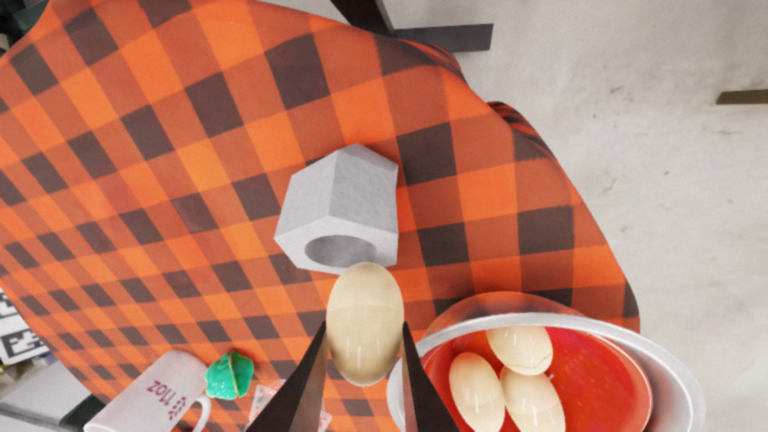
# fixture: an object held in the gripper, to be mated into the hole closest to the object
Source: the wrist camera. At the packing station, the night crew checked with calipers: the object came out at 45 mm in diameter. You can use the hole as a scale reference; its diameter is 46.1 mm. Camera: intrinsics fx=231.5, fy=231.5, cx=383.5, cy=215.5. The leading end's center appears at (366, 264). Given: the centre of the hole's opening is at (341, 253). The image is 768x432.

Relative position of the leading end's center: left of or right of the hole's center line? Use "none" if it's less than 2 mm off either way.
Right
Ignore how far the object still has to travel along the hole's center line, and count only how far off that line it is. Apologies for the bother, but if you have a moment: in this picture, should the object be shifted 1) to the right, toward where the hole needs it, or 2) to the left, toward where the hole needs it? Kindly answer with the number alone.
2
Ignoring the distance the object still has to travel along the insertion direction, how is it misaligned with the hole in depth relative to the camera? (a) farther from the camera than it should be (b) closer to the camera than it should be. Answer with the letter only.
a
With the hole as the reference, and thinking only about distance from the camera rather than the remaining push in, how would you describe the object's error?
Further from the camera than the target
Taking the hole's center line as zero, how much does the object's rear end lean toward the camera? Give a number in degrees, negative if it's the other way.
-1
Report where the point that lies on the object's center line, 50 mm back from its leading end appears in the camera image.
(364, 351)
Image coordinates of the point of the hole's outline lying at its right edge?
(377, 254)
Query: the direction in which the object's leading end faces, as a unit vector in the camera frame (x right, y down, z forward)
[-0.03, -0.82, 0.57]
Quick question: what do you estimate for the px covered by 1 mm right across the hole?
1.6
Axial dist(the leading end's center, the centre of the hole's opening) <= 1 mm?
No
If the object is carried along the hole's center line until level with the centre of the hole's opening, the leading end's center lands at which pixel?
(366, 259)
